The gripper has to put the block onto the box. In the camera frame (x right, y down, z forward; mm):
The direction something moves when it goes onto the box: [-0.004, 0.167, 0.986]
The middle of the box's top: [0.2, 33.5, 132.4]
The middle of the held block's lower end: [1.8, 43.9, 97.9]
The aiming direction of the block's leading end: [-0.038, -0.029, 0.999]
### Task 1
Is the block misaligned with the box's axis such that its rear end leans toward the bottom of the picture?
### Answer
Yes

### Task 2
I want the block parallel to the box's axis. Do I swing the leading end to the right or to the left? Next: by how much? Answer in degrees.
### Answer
Right, 2°

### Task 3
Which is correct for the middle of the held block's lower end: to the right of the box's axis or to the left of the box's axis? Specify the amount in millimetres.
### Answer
Right, 1.4 mm

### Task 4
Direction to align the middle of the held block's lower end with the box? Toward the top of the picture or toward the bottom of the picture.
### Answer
Up
